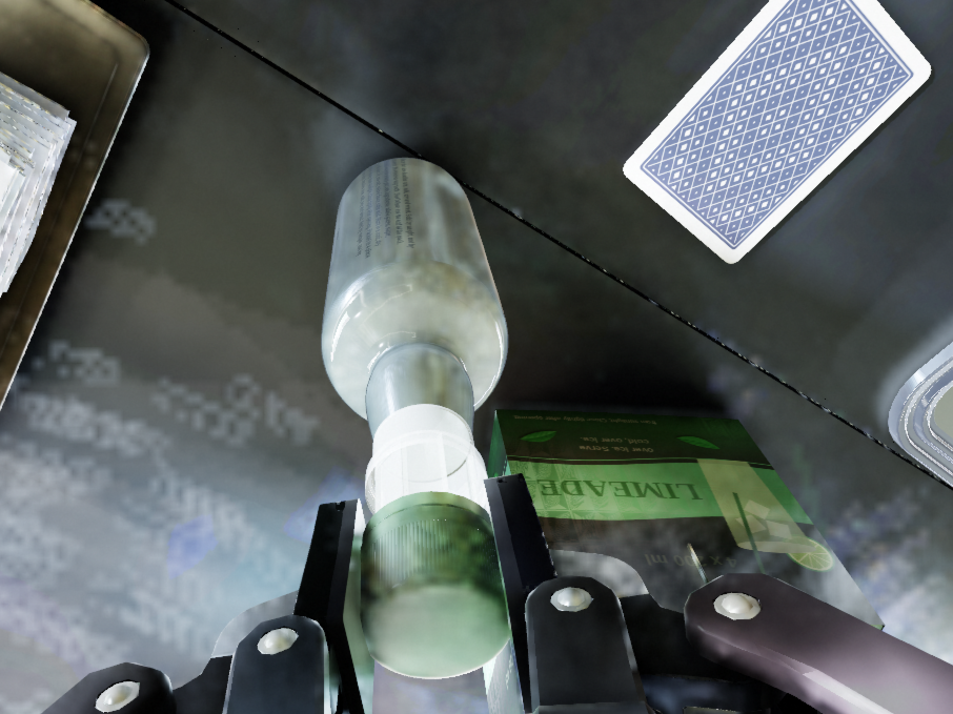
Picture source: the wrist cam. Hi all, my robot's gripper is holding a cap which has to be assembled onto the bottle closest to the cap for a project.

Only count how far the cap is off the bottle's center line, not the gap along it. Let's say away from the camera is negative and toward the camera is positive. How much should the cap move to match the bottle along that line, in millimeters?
+1.8 mm

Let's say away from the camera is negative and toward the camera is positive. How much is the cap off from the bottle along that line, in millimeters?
-1.8 mm

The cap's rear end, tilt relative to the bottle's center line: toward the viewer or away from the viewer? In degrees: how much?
0.8° toward

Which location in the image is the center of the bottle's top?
(430, 530)

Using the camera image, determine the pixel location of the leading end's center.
(430, 542)

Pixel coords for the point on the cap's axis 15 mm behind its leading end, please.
(435, 608)

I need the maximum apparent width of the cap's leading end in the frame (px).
137

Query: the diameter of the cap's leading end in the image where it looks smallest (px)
99

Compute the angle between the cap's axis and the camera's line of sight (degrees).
44.7

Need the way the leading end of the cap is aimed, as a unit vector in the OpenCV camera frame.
[-0.04, -0.54, 0.84]

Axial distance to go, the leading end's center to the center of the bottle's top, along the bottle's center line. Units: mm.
1.4 mm

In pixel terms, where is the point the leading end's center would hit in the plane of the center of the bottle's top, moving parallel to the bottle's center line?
(429, 537)
